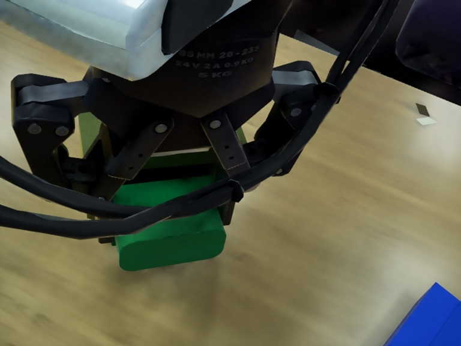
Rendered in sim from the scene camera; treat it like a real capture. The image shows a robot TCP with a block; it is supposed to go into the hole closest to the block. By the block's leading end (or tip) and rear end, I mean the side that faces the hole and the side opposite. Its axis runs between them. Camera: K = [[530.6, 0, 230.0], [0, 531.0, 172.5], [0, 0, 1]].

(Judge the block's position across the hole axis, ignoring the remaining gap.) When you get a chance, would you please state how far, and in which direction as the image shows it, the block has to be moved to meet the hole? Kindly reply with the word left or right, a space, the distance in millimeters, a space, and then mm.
right 6 mm
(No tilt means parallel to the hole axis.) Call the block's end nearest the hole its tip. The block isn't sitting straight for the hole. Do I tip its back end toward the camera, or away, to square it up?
Away
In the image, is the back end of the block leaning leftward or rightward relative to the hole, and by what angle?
Rightward, 2°
